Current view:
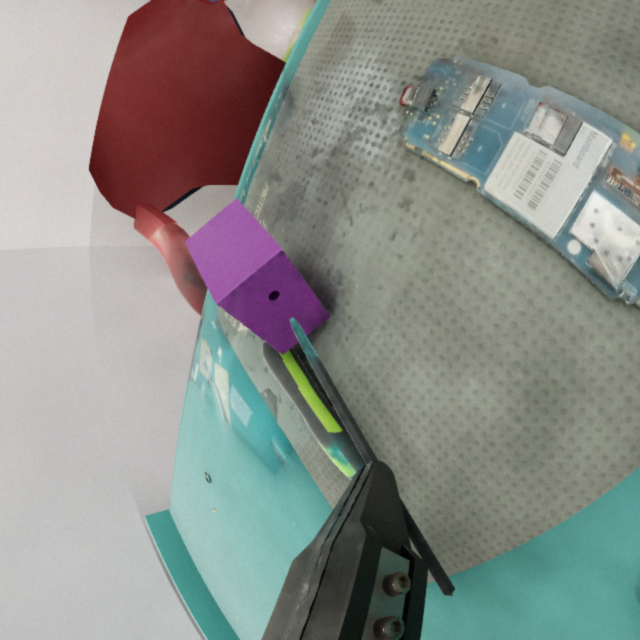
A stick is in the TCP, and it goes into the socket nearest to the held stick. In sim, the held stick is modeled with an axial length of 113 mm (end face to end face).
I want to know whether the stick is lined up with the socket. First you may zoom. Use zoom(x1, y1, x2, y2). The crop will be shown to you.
zoom(210, 270, 350, 410)
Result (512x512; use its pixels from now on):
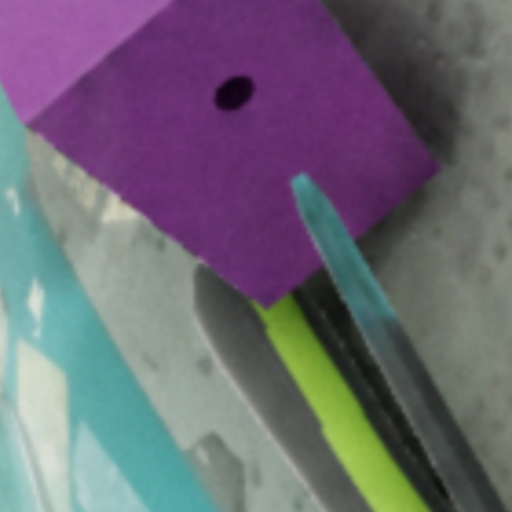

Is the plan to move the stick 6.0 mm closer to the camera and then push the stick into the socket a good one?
Not yet. Tilt the stick's back end 6.5° right, pivoting on its leading end. Then make that move, and guide it straight in.

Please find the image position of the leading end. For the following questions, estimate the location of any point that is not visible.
(299, 180)

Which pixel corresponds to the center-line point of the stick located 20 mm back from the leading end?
(380, 328)

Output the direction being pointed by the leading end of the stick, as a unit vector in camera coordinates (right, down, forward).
[-0.44, -0.72, 0.54]

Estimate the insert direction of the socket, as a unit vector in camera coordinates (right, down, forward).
[-0.54, -0.66, 0.53]

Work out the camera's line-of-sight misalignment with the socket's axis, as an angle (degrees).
49.9

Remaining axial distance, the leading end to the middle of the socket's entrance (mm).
10.0 mm

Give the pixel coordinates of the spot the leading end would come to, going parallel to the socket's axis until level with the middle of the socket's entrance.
(255, 121)
